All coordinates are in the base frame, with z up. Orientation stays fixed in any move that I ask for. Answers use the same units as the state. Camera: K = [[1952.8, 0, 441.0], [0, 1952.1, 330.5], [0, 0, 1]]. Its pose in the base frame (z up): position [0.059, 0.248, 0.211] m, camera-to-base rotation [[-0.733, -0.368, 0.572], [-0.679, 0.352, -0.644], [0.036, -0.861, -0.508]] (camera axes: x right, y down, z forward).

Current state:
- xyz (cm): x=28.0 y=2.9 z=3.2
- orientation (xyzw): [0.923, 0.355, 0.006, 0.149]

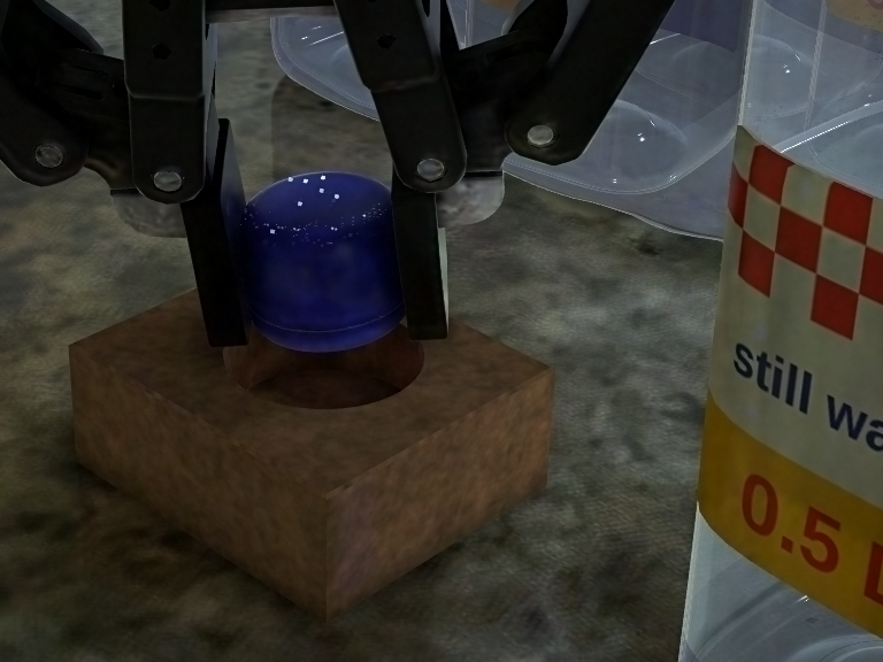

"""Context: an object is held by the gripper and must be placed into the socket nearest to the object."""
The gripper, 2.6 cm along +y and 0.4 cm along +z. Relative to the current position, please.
x=0.0 y=2.6 z=0.4
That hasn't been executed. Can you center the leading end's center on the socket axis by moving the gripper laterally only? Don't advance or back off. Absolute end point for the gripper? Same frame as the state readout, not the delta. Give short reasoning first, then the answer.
Now at x=28.0 y=2.9 z=3.2
Move by x=-0.4 y=0.6 z=0.0
x: 28.0 - 0.4 = 27.6
y: 2.9 + 0.6 = 3.5
z: 3.2 + 0.0 = 3.2
Answer: x=27.6 y=3.5 z=3.2
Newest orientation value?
[0.923, 0.355, 0.006, 0.149]
